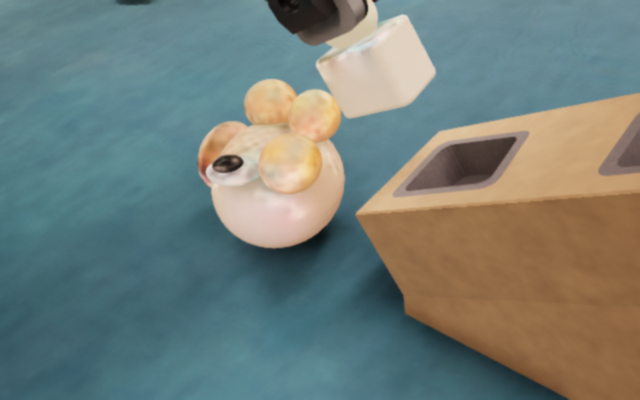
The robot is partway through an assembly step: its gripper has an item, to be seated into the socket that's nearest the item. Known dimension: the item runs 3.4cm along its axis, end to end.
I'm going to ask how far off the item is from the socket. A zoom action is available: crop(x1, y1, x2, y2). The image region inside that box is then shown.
crop(280, 0, 580, 300)
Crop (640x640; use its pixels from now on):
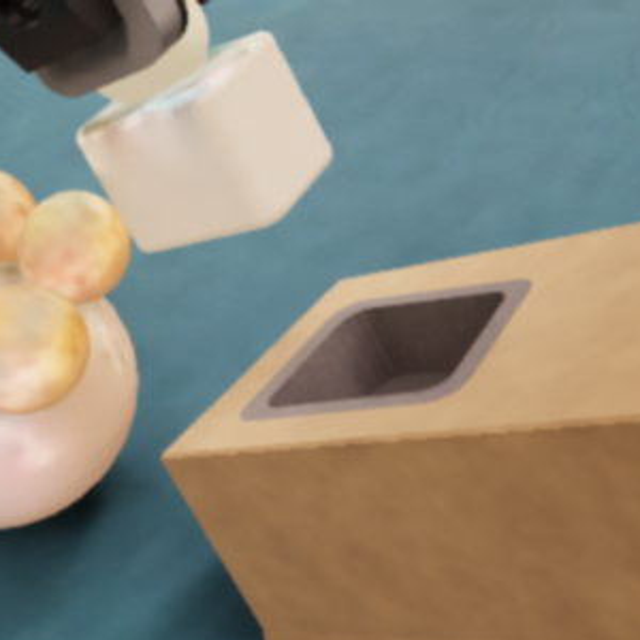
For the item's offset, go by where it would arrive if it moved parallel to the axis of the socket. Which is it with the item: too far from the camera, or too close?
Too far from the camera, 17.4 mm.
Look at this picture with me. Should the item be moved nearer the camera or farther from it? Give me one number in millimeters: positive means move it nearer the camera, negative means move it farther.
+17.4 mm
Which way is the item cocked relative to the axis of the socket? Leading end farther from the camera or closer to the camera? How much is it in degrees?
farther, 1°
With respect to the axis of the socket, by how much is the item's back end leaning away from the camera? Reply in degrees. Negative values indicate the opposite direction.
-1
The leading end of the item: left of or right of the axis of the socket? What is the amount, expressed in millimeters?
left, 8.2 mm
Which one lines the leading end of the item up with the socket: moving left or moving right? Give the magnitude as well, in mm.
right, 8.2 mm
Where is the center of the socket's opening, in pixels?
[391, 346]
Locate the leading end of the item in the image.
[243, 204]
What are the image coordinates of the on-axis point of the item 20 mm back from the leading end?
[173, 77]
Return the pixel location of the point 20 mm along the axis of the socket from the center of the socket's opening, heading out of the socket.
[321, 216]
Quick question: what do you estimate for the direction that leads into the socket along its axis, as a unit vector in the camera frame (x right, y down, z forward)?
[0.50, 0.81, 0.31]
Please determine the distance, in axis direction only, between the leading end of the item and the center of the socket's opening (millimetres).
21.9 mm
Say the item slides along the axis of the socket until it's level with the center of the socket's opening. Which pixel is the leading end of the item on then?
[316, 337]
